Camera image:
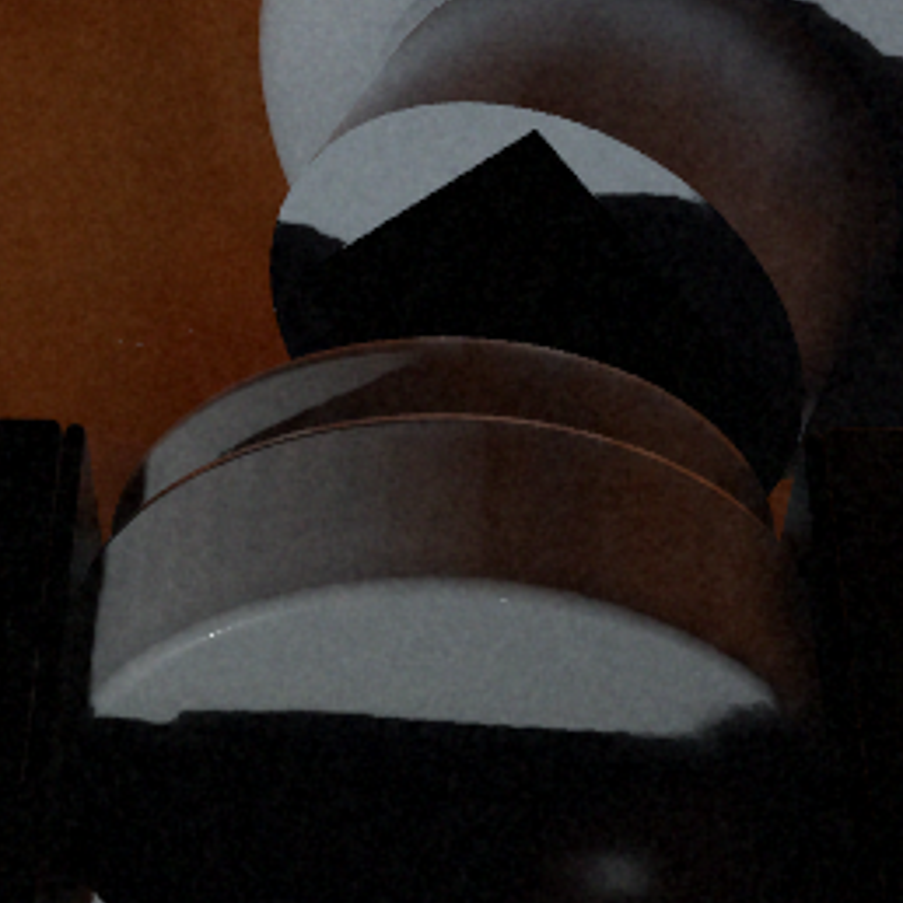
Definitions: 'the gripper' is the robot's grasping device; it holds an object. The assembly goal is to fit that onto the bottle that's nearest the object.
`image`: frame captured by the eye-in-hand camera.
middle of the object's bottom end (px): [440, 568]
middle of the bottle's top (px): [525, 347]
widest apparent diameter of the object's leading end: 666 px
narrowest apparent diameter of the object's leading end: 416 px
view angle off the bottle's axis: 44 degrees
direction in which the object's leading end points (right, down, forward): [0.04, -0.75, 0.66]
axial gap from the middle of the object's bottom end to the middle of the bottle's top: 12 mm
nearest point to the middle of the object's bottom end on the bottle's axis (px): [444, 482]
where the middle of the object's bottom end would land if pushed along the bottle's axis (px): [519, 432]

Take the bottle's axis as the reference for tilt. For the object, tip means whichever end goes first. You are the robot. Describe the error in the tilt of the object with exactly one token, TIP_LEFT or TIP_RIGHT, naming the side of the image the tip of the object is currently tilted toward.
TIP_LEFT

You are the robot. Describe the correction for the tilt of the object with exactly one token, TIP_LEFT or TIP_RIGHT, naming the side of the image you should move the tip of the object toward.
TIP_RIGHT

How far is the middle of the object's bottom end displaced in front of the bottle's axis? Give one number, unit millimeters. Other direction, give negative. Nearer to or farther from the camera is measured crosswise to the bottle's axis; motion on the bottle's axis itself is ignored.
-6

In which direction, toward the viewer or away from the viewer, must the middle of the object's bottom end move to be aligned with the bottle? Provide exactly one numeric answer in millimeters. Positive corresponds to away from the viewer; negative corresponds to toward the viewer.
-6
